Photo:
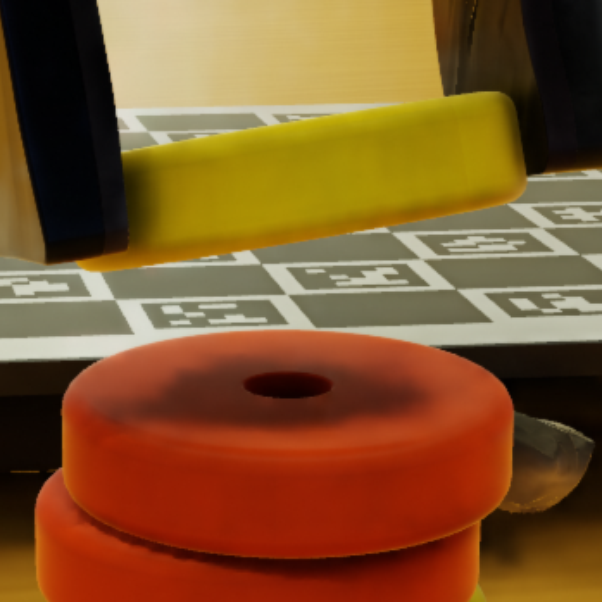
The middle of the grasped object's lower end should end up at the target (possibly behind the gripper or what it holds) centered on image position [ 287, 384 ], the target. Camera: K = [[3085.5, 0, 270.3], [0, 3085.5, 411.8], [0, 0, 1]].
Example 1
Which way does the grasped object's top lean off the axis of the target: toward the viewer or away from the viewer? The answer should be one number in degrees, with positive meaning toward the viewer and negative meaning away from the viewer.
-13
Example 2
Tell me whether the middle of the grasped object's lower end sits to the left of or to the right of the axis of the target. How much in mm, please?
right, 1 mm
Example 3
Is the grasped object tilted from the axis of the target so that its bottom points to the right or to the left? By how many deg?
right, 10 degrees
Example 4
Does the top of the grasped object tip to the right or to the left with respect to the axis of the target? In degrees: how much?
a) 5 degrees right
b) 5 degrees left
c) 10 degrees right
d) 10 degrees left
d
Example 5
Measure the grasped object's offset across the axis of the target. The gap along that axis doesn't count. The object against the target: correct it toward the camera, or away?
away
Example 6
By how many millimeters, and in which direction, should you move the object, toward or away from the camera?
1 mm away from the camera
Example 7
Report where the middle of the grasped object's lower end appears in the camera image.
(302,237)
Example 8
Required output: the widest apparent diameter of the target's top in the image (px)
441 px
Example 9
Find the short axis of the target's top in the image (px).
129 px
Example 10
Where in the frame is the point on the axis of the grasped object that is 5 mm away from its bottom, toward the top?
(292,177)
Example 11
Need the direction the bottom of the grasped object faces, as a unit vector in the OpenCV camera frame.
[0.17, 0.98, 0.07]
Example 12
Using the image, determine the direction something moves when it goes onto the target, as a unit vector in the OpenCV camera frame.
[-0.01, 0.96, 0.30]
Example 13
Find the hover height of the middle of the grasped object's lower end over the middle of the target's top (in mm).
13 mm
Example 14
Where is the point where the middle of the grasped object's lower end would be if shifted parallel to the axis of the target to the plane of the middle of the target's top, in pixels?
(301,388)
